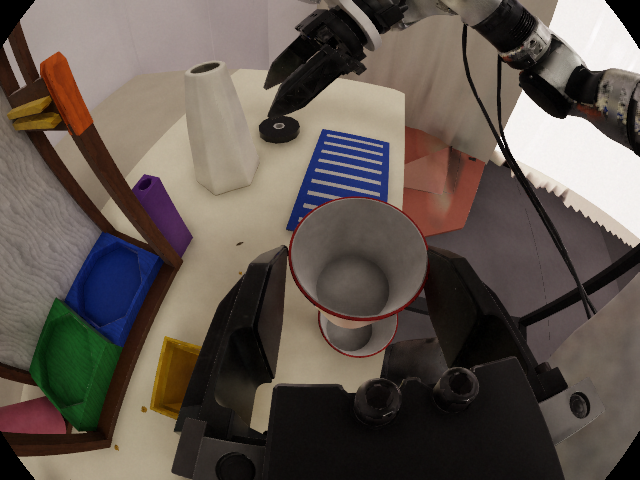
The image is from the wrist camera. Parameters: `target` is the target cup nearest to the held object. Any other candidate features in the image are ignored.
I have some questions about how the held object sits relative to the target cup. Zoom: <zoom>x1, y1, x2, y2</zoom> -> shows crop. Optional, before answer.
<zoom>210, 200, 430, 420</zoom>
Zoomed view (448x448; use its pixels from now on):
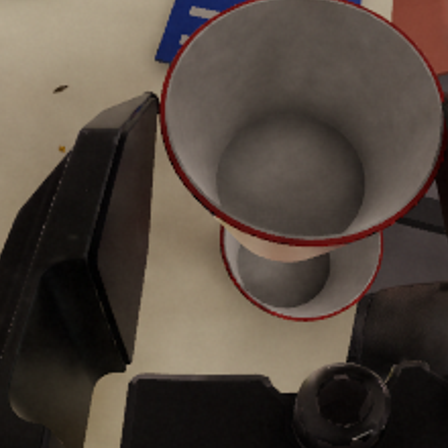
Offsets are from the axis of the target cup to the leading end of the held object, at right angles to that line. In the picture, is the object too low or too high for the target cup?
It's too high in the picture.
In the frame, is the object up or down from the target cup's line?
It's up from the line in the frame.
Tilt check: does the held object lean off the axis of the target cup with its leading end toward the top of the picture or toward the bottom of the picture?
Down
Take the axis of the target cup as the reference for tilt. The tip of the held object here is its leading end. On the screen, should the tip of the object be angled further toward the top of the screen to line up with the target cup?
Yes
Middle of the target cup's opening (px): (304, 238)
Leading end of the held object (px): (287, 198)
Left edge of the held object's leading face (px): (220, 199)
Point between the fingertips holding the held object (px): (300, 94)
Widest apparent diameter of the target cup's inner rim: 155 px
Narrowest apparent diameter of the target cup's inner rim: 147 px
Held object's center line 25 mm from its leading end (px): (295, 159)
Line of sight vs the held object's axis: 21°
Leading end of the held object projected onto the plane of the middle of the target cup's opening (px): (270, 228)
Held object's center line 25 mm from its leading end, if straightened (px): (306, 161)
